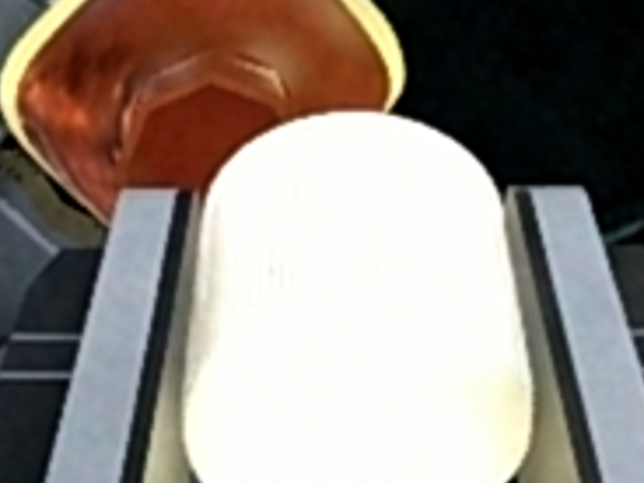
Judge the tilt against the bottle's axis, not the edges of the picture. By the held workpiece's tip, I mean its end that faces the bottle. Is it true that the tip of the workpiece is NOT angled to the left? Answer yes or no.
yes
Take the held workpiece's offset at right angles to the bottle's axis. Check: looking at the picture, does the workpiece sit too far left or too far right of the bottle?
Too far right
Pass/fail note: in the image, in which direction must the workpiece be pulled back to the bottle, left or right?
Left
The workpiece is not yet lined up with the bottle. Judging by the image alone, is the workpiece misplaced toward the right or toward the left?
Toward the right
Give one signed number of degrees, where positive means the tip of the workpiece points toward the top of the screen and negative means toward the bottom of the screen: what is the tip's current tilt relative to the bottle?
25
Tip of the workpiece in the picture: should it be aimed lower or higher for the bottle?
lower
